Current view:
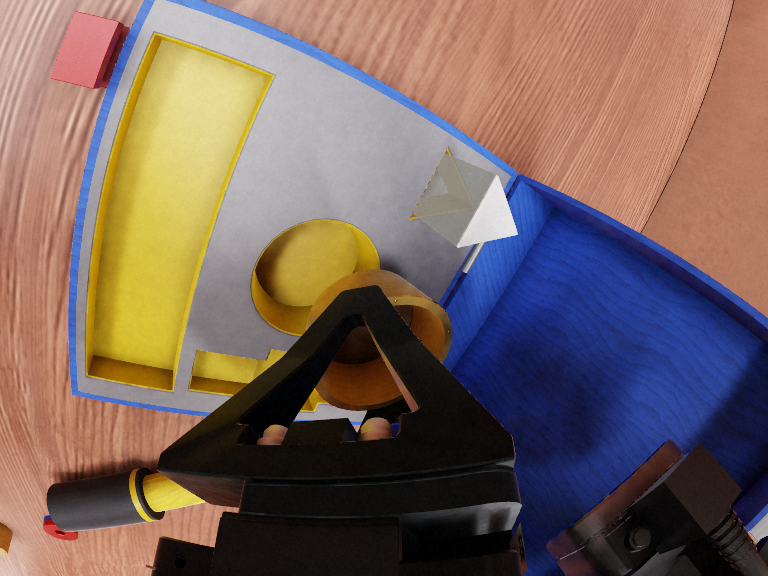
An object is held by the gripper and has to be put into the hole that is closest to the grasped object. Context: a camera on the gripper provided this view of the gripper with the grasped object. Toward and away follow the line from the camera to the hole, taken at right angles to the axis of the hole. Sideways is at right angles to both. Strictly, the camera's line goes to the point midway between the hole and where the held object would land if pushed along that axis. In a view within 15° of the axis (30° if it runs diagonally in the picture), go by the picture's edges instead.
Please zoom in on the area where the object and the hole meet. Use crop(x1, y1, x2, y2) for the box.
crop(170, 90, 490, 410)
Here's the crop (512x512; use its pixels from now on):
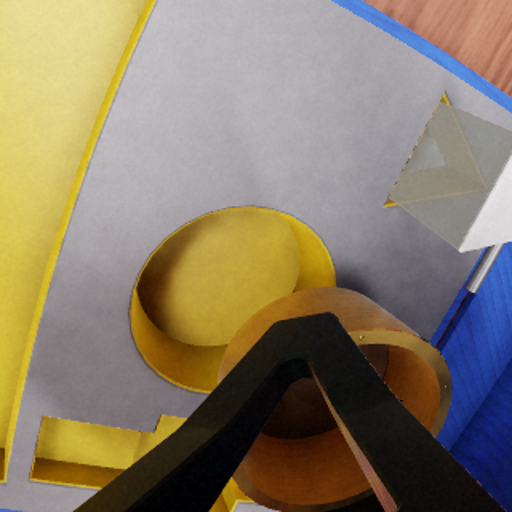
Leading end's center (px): (308, 368)
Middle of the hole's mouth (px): (237, 308)
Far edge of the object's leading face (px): (338, 422)
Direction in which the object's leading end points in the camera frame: [-0.38, -0.52, 0.76]
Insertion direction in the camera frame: [-0.40, -0.51, 0.76]
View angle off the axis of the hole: 34°
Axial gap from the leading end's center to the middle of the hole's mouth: 17.6 mm
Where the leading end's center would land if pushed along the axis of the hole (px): (287, 333)
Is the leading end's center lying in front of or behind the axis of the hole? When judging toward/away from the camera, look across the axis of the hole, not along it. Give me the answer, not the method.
Behind
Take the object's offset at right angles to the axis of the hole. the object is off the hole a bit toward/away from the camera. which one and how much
away, 16.1 mm
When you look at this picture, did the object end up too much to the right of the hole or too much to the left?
right
